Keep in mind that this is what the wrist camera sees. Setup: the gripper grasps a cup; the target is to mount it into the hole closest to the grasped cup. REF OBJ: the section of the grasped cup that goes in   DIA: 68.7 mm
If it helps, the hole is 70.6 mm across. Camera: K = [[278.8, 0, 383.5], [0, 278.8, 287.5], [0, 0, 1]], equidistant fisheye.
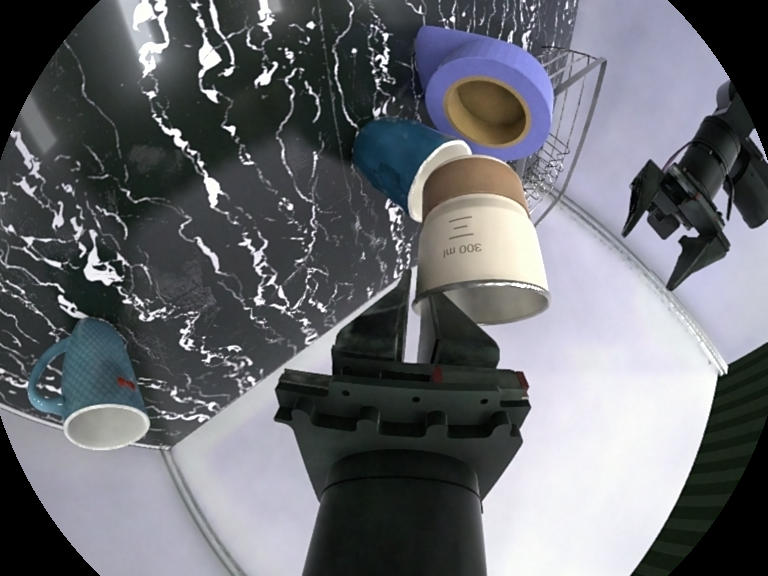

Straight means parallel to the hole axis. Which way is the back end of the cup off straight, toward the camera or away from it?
Toward the camera, by 7°.
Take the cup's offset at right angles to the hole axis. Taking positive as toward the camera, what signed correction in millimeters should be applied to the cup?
-3.9 mm
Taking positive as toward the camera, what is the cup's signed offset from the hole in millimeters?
+3.9 mm
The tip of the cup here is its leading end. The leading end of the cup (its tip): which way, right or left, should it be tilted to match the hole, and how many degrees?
Right, 21°
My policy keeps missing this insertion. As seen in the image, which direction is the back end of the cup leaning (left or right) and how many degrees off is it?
Right, 21 degrees
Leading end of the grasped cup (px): [471, 187]
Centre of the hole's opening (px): [486, 114]
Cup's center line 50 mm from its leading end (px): [478, 251]
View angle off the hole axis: 37 degrees
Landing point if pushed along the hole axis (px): [497, 115]
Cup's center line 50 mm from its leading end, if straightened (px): [447, 248]
